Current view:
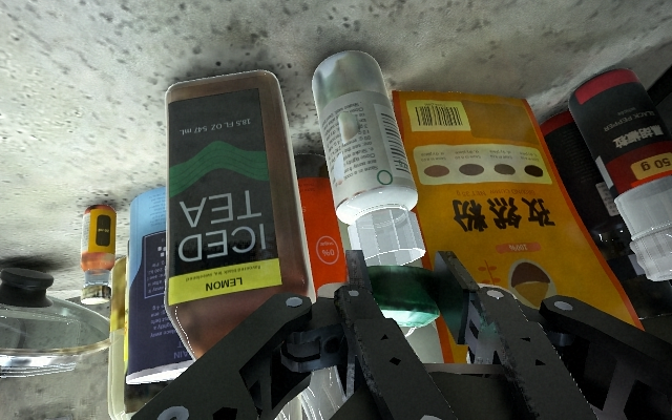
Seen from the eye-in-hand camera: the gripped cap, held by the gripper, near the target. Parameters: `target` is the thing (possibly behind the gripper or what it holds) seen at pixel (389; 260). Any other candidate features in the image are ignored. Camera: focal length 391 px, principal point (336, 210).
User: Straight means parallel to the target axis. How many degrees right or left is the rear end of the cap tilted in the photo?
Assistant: 13° left.
